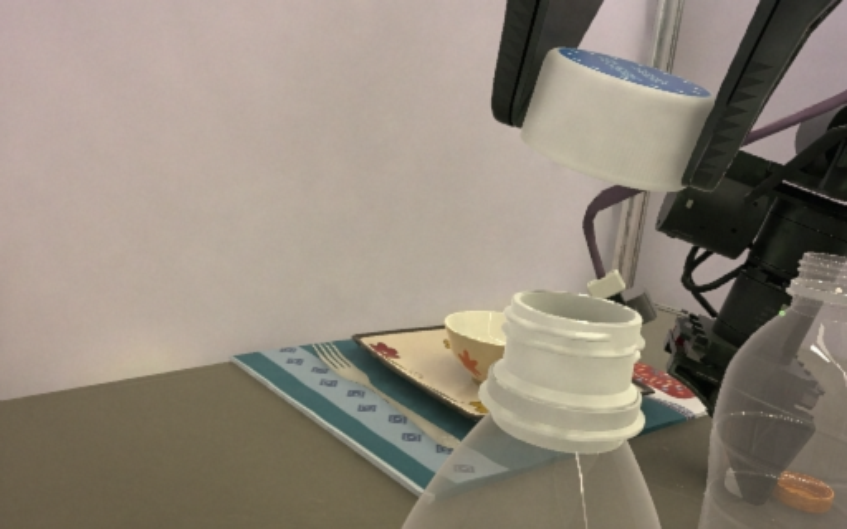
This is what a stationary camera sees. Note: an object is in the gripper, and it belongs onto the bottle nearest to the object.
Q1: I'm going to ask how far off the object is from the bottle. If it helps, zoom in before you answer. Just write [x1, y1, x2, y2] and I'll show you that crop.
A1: [397, 0, 847, 450]
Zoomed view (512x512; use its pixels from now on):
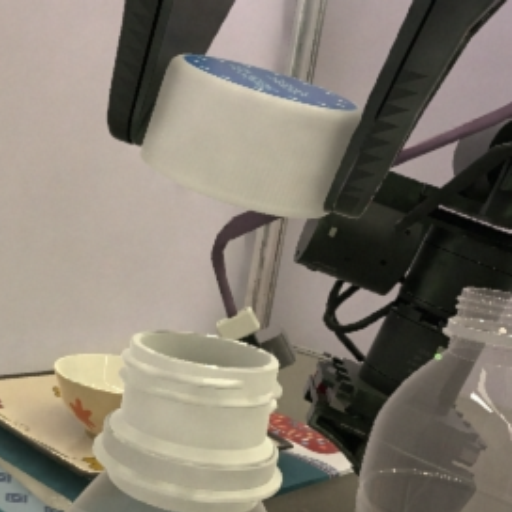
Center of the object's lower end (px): (233, 179)
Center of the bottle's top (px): (204, 347)
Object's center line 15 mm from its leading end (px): (267, 84)
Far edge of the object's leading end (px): (240, 159)
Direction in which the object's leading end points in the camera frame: [-0.23, 0.87, 0.43]
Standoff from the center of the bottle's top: 28.7 mm
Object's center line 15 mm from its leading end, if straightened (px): (249, 80)
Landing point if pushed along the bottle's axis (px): (205, 355)

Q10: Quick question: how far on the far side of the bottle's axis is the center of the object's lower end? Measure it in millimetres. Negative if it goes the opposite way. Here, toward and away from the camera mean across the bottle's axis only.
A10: -5.5

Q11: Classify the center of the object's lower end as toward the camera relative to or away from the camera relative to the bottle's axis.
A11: Toward

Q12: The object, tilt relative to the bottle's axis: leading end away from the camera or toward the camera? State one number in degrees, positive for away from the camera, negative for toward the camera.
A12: 12

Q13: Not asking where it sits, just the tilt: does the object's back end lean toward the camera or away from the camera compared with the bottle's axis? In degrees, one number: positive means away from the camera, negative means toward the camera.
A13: -12

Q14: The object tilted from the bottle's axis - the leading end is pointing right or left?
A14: Left

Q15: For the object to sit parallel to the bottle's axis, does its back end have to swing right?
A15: No
